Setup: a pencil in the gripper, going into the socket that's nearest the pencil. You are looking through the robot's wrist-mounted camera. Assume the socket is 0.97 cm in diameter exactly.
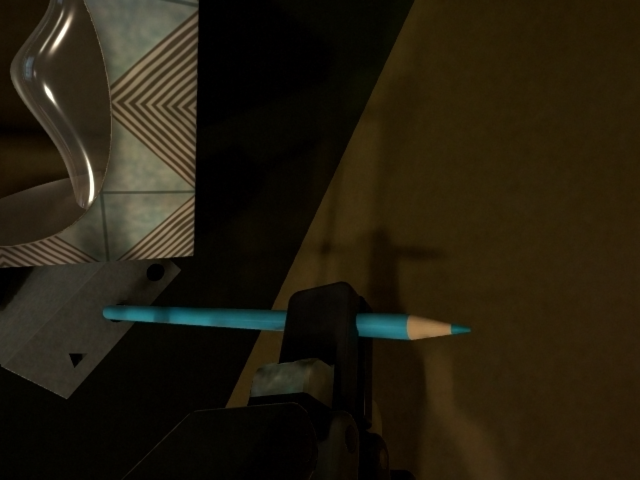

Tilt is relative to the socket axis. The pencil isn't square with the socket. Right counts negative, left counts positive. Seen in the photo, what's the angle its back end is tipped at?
-12°
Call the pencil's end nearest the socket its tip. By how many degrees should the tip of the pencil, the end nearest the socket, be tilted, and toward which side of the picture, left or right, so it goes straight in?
12° to the right
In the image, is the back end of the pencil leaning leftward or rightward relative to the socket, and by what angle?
Rightward, 12°
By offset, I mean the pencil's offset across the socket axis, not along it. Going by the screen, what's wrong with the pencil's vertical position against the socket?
It's high
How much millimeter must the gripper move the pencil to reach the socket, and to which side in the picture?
4.8 mm to the right
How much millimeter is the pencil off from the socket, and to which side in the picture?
4.8 mm to the left
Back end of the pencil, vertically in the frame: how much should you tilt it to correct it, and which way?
11°, down
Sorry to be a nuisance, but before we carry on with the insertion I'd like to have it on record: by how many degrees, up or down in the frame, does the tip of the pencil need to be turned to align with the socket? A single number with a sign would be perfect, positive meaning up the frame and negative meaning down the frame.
+11°
